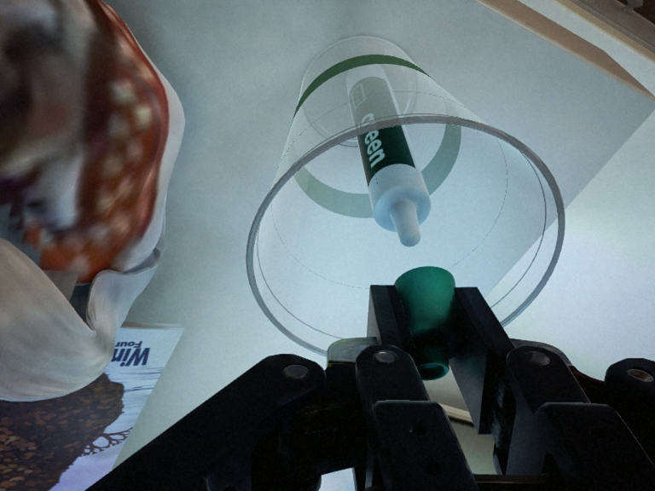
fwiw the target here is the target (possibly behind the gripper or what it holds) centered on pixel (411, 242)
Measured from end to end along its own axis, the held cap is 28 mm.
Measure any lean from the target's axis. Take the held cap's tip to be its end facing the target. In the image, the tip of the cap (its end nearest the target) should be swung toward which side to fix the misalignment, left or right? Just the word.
left
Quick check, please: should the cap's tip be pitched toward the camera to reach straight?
No
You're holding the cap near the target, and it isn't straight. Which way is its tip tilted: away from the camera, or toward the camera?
toward
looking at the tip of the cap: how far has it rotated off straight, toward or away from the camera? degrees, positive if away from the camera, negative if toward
-9°
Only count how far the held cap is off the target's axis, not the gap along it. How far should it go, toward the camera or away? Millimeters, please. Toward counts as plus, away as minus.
+7.9 mm
